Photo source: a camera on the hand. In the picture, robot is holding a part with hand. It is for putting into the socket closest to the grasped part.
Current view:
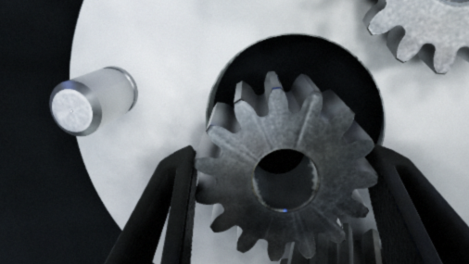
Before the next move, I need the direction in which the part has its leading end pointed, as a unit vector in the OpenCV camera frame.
[0.02, -0.36, 0.93]
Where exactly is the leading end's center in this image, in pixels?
[278, 148]
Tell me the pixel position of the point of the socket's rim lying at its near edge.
[325, 39]
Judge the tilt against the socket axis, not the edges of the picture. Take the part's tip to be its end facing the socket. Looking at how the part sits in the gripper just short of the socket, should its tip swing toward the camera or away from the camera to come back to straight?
Its tip should swing 5° toward the camera.
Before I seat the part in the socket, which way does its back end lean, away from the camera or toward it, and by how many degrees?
Toward the camera, by 5 degrees.
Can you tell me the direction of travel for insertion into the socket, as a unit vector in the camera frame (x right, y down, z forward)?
[0.20, -0.39, 0.90]
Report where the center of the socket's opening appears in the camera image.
[292, 126]
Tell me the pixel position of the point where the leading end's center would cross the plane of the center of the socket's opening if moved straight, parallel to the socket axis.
[280, 142]
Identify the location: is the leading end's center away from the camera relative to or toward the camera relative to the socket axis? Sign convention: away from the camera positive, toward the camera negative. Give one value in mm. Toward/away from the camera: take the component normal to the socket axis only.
5.6
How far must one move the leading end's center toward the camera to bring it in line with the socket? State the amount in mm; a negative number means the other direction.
5.6
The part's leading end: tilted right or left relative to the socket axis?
Left
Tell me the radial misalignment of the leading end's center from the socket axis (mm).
5.8 mm
